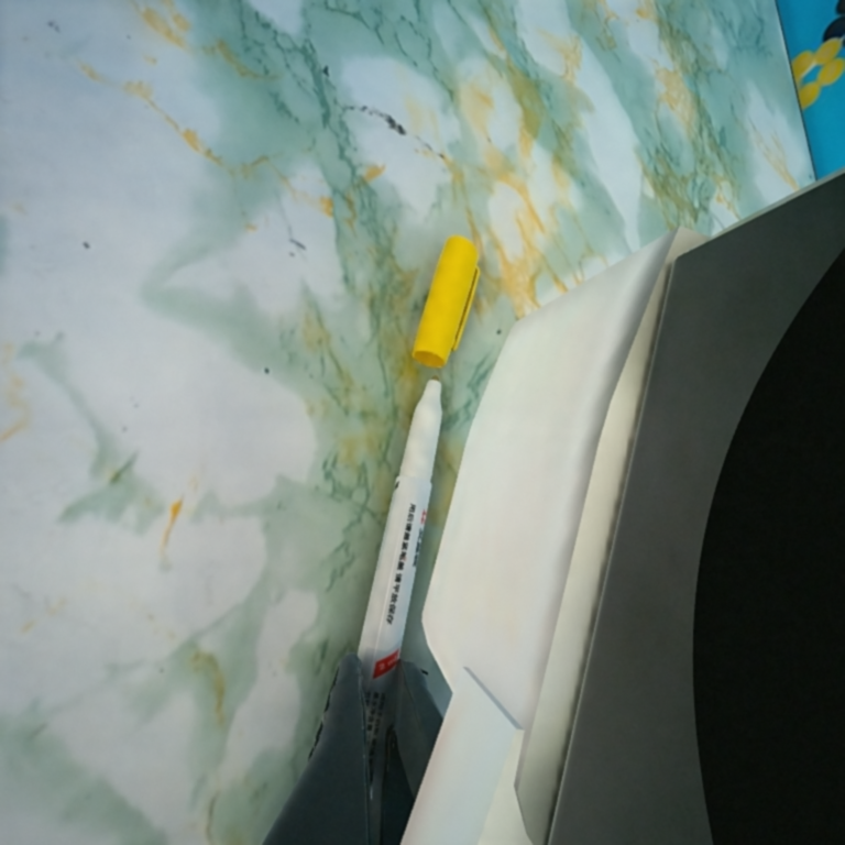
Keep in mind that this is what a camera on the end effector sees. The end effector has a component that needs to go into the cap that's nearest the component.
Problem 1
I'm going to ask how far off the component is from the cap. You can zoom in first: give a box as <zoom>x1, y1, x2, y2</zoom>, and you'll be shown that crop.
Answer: <zoom>370, 330, 530, 490</zoom>
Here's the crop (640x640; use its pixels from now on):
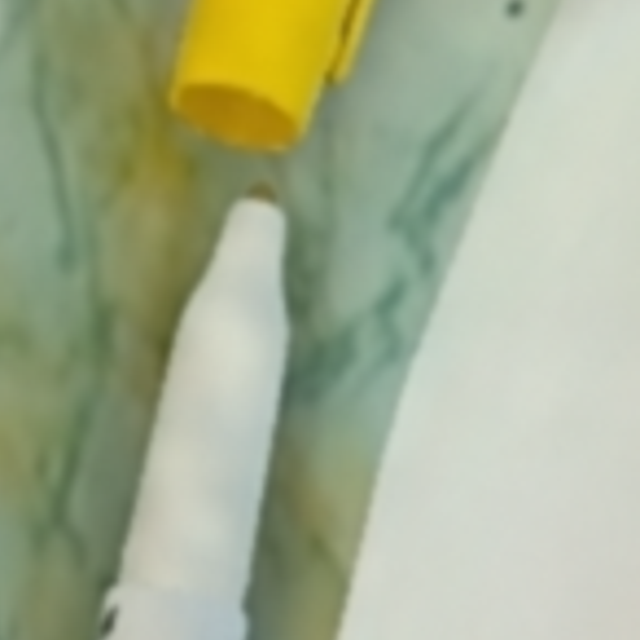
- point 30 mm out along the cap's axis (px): (125, 486)
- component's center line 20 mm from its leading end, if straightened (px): (192, 429)
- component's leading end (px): (264, 182)
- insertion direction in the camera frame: [0.27, -0.91, 0.31]
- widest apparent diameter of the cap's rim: 122 px
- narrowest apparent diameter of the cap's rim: 53 px
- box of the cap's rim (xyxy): [176, 85, 295, 147]
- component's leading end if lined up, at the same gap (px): (219, 170)

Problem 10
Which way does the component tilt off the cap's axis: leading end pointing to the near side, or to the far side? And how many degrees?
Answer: far side, 1°

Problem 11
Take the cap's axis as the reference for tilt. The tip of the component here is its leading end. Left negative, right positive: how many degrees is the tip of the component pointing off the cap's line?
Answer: -4°

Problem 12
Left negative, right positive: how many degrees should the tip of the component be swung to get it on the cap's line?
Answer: 4°
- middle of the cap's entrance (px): (235, 117)
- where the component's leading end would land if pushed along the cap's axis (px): (280, 128)
